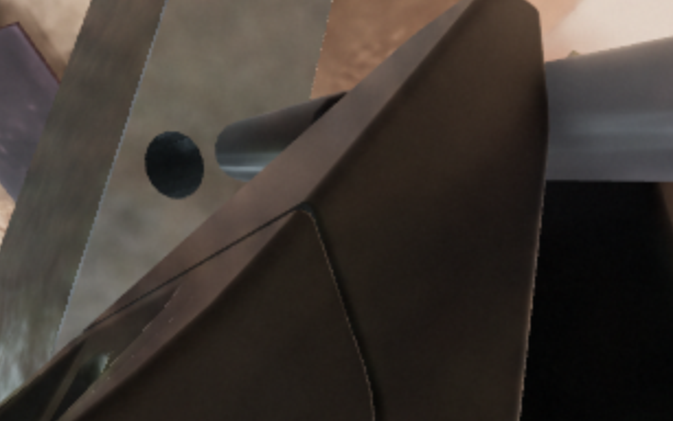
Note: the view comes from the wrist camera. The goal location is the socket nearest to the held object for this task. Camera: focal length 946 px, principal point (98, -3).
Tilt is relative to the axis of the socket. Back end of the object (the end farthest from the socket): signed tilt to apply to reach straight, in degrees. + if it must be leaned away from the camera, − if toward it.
20.4°

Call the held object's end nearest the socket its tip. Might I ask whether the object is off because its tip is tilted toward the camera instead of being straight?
No

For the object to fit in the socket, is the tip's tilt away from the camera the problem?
Yes

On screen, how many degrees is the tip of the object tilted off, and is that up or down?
3.1°, up

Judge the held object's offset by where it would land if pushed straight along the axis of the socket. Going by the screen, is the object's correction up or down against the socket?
The correction is up on the screen.

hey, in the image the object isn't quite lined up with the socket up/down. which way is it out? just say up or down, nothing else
down

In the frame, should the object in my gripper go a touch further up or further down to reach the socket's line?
up

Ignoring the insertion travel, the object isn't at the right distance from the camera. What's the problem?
It's too far from the camera.
